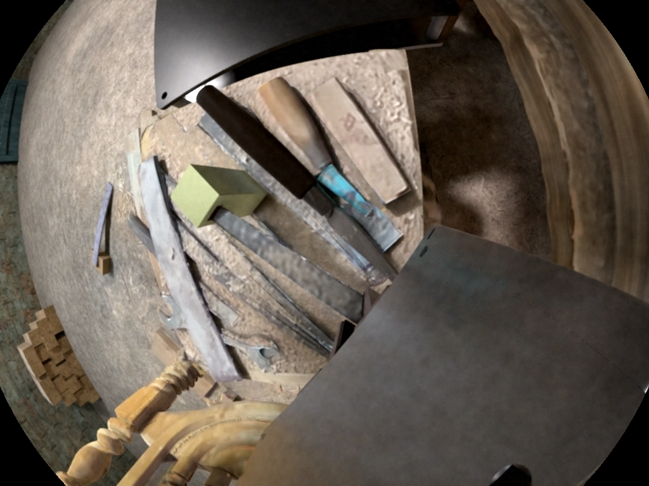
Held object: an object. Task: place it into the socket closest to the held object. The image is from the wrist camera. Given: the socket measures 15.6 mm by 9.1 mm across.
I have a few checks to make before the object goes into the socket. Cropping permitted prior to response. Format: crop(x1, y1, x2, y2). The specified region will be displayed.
crop(170, 170, 270, 270)
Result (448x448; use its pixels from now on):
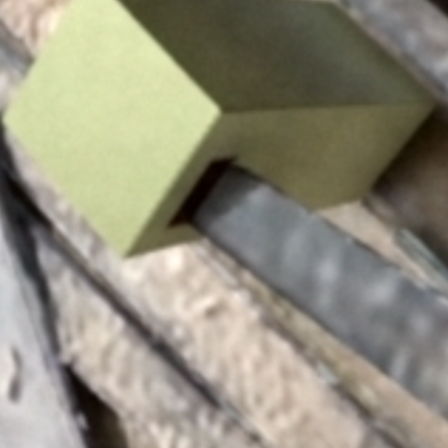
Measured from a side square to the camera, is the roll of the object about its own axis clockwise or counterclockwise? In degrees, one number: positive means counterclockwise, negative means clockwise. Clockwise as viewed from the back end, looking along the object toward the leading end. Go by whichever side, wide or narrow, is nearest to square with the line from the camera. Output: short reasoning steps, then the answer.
Across its leading end, its midline runs from (196, 226) to (234, 161)
Square to the camera, that would run from (194, 225) to (237, 162)
So it's rolled about 9° counterclockwise
So: +9
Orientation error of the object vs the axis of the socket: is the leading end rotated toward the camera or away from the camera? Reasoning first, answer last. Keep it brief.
If it were straight, the object would be seen about 69° from end-on
It's seen about 62° from end-on
Its back end leans 69 - 62 = 7° toward the camera, so its leading end points away from the camera
So: away
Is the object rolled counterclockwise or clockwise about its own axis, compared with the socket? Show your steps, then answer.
Across its leading end, its midline runs from (196, 226) to (234, 161)
Matched to the socket, that would run from (201, 226) to (230, 161)
So it's rolled about 14° clockwise
So: clockwise
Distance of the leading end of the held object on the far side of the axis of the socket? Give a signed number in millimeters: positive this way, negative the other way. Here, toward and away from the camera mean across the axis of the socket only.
-0.5
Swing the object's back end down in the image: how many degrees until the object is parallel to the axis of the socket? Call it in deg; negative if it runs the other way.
+10
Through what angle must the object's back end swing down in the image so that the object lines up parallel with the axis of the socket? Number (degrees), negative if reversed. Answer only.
+10
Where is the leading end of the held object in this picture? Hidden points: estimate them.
(215, 194)
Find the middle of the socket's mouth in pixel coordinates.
(202, 192)
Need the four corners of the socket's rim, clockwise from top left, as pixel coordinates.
(210, 161), (238, 157), (194, 221), (165, 228)
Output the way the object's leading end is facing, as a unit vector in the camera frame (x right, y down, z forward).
[-0.84, -0.54, 0.05]
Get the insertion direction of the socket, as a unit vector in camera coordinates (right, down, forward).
[-0.72, -0.69, -0.03]
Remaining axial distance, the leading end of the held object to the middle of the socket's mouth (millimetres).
2.3 mm
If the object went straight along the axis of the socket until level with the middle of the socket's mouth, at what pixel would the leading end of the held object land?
(207, 185)
